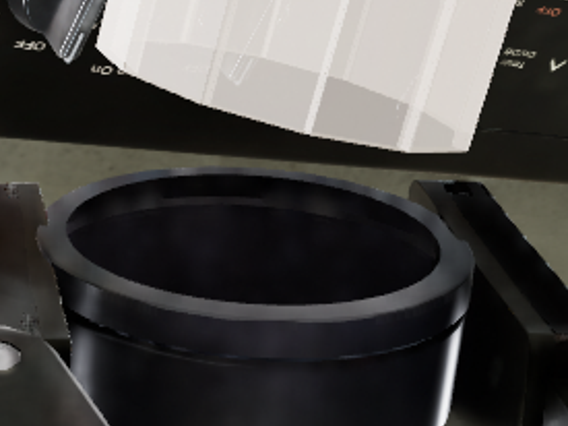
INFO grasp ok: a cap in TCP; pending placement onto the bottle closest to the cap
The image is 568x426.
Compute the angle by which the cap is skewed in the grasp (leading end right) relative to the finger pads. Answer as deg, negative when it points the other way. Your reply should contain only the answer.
0
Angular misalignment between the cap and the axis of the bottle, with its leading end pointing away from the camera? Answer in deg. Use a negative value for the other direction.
-6
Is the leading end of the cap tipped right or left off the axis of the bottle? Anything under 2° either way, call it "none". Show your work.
Leading end at (250, 231)
10 mm back along its center line: (244, 327)
If it were straight, that would be at (223, 327)
The difference has a component of 20.5 px right
At about 10.41 px/mm, that's 20.5 / 10.41 = 2.0 mm
Its tail end leans asin(2.0 / 10) = 12° that way, so its leading end points left
So: Left
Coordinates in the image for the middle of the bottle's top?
(282, 90)
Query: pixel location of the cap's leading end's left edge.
(40, 212)
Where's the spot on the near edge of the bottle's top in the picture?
(272, 125)
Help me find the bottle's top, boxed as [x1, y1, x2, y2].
[98, 36, 471, 153]
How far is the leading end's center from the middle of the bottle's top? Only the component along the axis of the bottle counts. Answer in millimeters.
14.1 mm
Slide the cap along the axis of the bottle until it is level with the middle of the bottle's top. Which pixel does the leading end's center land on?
(290, 91)
